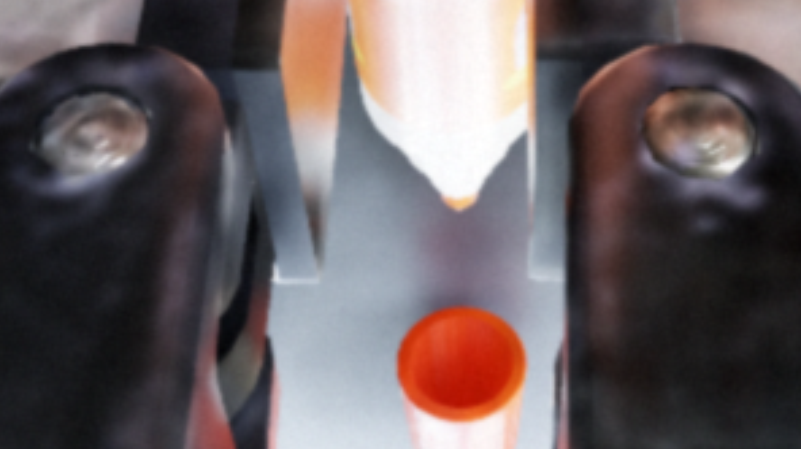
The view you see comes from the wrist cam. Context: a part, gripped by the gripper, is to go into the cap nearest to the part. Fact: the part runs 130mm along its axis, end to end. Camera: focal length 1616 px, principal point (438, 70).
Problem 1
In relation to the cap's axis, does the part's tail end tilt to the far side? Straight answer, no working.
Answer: No
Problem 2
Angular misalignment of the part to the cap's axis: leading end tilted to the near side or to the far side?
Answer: Far side
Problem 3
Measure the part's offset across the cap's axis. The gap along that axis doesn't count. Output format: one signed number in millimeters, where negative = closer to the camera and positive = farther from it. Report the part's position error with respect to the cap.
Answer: 4.6
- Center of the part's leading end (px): (459, 204)
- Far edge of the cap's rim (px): (460, 316)
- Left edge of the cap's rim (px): (409, 363)
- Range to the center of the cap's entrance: 18.0 cm
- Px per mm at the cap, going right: 9.1
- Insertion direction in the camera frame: [0.03, 0.64, 0.76]
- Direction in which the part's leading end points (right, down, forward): [0.04, 0.50, 0.87]
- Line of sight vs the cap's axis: 30°
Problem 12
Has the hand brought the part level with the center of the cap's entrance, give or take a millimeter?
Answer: No
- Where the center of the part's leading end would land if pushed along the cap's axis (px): (463, 325)
